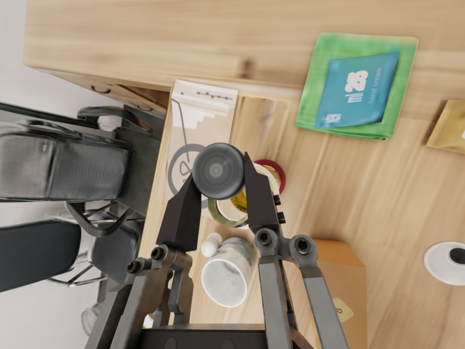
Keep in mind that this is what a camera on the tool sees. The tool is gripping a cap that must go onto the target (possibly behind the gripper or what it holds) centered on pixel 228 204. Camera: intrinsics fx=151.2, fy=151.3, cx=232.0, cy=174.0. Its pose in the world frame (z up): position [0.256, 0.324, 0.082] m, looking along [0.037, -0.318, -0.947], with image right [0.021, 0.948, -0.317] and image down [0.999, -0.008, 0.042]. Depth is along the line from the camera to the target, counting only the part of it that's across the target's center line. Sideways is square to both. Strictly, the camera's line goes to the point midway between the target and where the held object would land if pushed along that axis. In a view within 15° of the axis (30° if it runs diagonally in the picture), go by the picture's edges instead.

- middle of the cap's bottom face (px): (223, 172)
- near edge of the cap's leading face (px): (248, 162)
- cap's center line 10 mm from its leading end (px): (218, 170)
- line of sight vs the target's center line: 24.3°
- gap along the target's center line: 3 mm
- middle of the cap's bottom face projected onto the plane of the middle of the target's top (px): (224, 172)
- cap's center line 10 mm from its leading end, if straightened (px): (217, 172)
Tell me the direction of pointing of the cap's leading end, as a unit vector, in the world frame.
[0.12, -0.03, -0.99]
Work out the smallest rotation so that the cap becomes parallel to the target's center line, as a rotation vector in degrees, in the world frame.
[2, 7, 0]
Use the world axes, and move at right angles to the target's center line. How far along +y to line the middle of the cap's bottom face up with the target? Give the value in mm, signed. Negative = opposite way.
+2
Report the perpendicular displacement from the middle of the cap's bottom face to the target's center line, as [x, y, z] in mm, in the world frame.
[25.2, 2.4, 0.0]
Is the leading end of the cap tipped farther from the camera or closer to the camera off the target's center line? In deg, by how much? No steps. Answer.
farther, 3.9°
